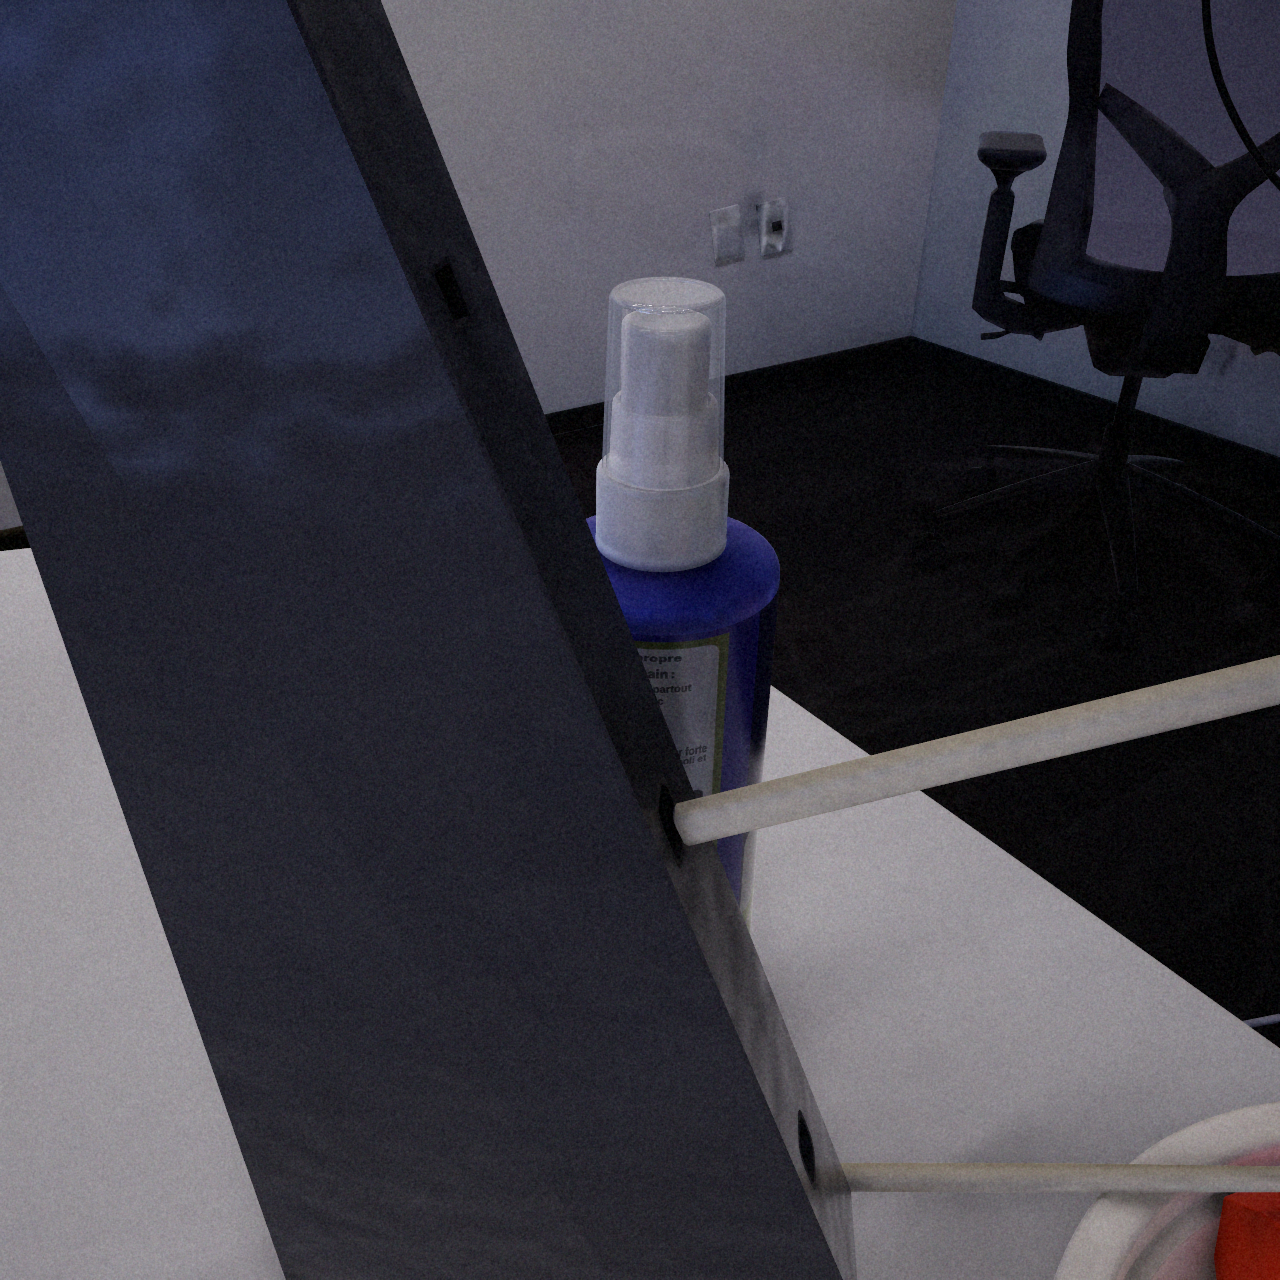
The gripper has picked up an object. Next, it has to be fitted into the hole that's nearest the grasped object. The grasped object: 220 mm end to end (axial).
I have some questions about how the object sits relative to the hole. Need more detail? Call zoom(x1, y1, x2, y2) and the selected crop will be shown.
zoom(600, 710, 850, 960)
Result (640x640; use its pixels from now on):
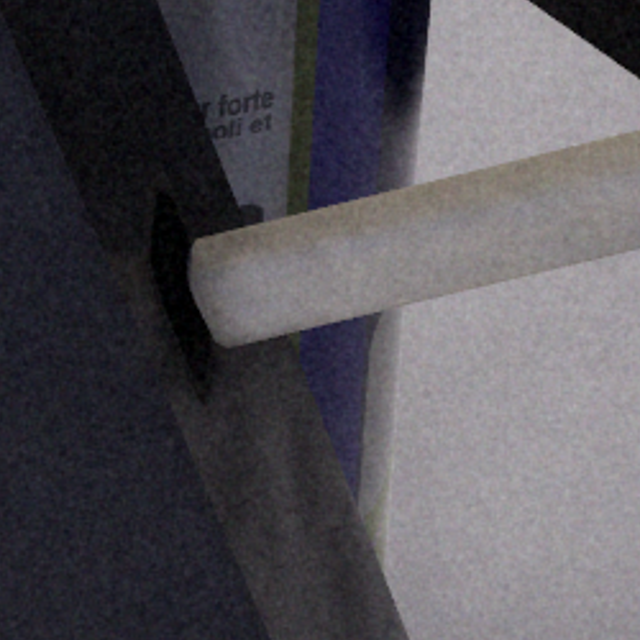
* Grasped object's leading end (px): [205, 295]
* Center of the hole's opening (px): [181, 284]
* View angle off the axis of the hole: 75 deg
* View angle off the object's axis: 73 deg
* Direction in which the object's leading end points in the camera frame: [-0.92, 0.27, 0.28]
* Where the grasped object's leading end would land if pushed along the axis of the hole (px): [171, 302]

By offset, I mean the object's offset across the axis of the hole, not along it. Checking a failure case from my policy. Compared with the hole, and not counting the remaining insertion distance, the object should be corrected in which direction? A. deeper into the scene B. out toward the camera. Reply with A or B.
A

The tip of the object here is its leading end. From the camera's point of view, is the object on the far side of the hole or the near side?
The near side

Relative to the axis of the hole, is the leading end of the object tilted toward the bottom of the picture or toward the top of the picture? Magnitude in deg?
2 deg down

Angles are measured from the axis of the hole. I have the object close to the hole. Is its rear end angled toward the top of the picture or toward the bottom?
Top
